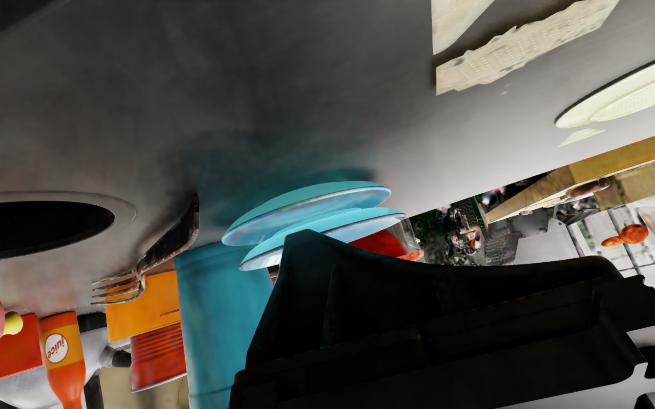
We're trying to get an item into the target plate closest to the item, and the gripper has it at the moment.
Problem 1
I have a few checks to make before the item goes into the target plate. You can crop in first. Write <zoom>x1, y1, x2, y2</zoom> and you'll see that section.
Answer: <zoom>170, 60, 510, 400</zoom>
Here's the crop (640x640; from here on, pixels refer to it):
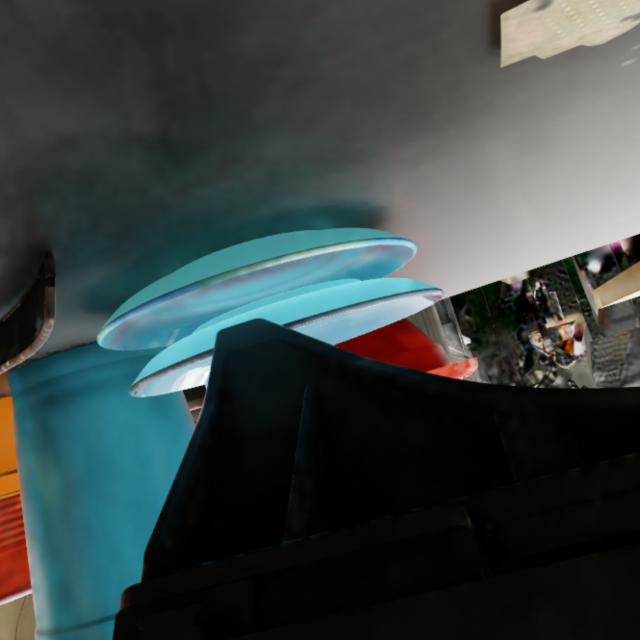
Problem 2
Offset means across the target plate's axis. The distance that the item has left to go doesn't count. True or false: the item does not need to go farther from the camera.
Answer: True
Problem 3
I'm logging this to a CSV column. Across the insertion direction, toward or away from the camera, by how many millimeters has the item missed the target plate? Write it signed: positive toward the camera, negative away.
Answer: -4.7
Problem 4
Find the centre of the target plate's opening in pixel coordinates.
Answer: (261, 301)
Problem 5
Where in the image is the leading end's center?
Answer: (277, 308)
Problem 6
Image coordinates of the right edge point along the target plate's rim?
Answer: (408, 256)
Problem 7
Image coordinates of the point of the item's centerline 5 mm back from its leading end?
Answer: (282, 323)
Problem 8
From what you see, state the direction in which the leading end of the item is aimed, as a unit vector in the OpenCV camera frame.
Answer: [-0.30, -0.94, 0.18]
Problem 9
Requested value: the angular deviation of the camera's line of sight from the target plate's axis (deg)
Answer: 81
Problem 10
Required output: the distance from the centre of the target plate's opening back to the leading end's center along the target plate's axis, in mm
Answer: 3.0
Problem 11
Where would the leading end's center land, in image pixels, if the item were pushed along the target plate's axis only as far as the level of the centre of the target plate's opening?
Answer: (274, 299)
